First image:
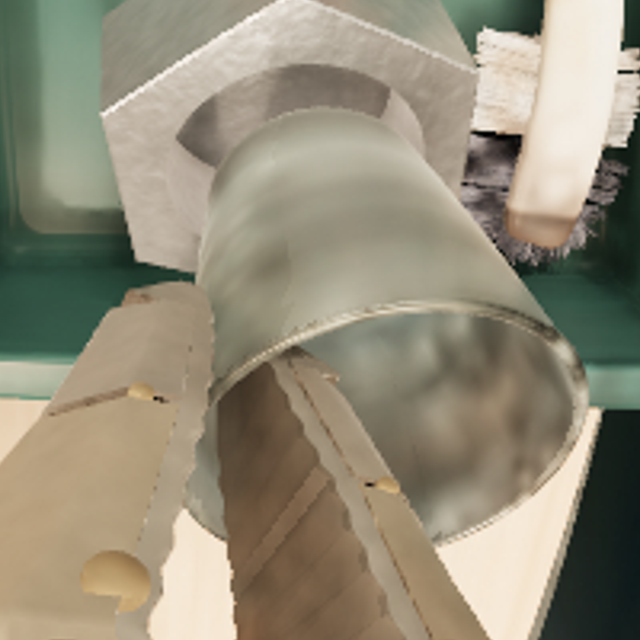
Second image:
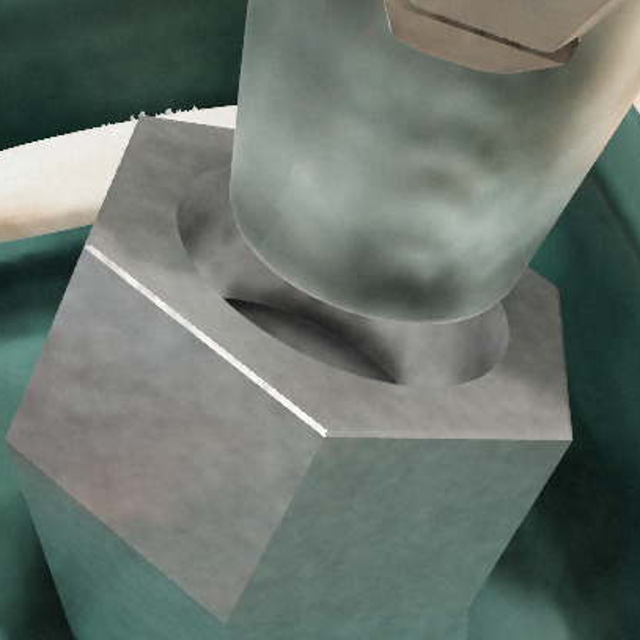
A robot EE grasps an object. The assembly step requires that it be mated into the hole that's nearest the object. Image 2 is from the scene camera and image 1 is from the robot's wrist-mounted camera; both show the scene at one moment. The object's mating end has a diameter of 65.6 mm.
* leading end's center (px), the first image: x=316, y=198
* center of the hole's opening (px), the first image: x=297, y=171
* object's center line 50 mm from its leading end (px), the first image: x=356, y=341
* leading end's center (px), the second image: x=373, y=234
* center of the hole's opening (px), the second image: x=348, y=268
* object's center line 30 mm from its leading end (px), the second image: x=422, y=98
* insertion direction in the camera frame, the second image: [-0.43, 0.78, 0.45]
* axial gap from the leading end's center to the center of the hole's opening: 5.3 mm
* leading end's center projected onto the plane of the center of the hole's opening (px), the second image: x=362, y=257
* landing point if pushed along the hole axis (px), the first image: x=312, y=184

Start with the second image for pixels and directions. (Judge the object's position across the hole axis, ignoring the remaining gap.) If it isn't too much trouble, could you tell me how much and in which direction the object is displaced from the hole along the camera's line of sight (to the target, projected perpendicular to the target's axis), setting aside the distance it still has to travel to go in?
6.2 mm away from the camera

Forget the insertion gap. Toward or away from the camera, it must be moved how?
Toward the camera

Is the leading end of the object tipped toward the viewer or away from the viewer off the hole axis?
away

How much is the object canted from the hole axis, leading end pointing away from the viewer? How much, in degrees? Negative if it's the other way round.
6

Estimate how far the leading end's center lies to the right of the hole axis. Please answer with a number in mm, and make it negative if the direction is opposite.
1.4

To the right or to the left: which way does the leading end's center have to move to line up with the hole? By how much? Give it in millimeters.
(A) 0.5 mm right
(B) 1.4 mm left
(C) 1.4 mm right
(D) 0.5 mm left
B

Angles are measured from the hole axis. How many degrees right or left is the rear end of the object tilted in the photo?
6° left.

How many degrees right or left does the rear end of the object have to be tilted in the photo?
6° right.

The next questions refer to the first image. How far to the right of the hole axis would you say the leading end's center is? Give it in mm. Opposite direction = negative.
3.0

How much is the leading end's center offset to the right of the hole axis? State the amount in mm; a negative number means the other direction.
3.0
